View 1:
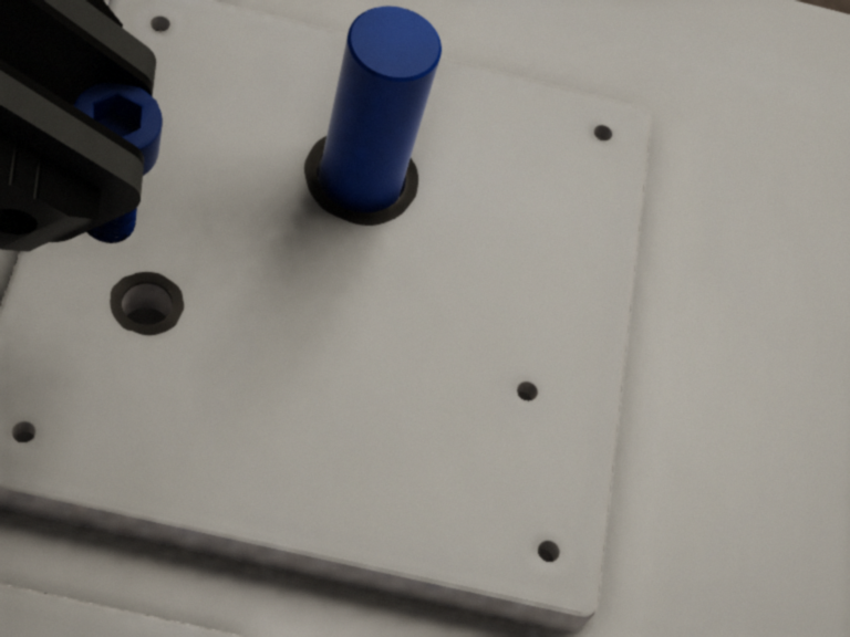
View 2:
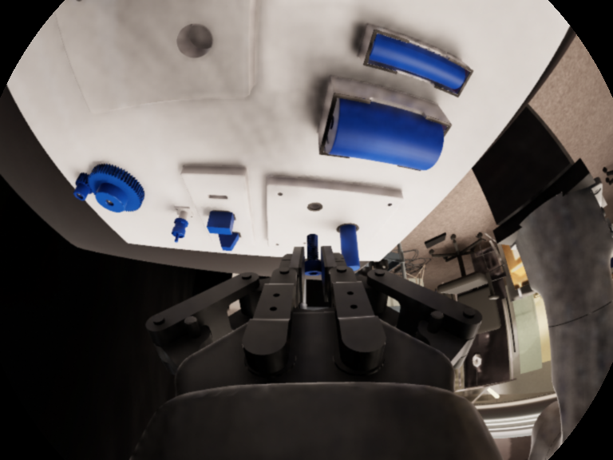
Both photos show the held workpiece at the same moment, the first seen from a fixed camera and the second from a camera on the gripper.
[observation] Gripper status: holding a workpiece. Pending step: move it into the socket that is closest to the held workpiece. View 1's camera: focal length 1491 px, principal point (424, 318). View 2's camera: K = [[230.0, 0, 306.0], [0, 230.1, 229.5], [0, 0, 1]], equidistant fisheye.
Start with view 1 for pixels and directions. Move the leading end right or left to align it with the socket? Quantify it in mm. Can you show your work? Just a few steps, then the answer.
Leading end at (109, 223), socket at (147, 302)
Gap along the axis ≈ 29.5 mm
Pushed straight in, it lands at (110, 312)
Its miss has a component of 36.6 px left
Scale that way ≈ 5.8 px/mm
Offset = 36.6 / 5.8 = 6.3 mm
Final answer: 6.3 mm right

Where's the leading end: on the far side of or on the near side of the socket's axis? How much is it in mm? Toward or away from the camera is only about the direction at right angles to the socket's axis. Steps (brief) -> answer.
View 1: leading end at (109, 223), socket at (147, 302)
View 2: leading end at (312, 235), socket at (315, 207)
Let g be the gap along the axis, d the offset away from view 1's camera, and s the offset to the right in view 1
s ≈ -6.3 mm
In view 1 it looks 12.4 mm out along the axis: 0.48 g + 0.88 d + 0.02 s = 12.4
In view 2 it looks 20.8 mm out along the axis: 0.82 g - 0.04 d + 0.56 s = 20.8
Solving: g = 29.6 mm, d = -1.9 mm
Final answer: 1.9 mm to the near side

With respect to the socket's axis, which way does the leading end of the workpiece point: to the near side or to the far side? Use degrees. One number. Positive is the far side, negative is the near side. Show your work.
If it were straight, the workpiece would be seen about 32° from end-on
It's seen about 32° from end-on
Its rear end leans 32 - 32 = 0°
Final answer: 0
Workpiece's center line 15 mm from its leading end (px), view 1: (113, 169)
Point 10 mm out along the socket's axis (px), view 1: (147, 274)
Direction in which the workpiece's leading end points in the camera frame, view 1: [-0.22, 0.48, 0.85]
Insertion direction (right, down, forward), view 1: [-0.18, 0.47, 0.86]
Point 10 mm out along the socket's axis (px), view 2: (315, 217)
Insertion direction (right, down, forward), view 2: [0.00, -0.88, 0.48]
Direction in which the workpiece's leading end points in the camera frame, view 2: [-0.01, -0.90, 0.44]
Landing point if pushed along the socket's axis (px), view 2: (311, 202)
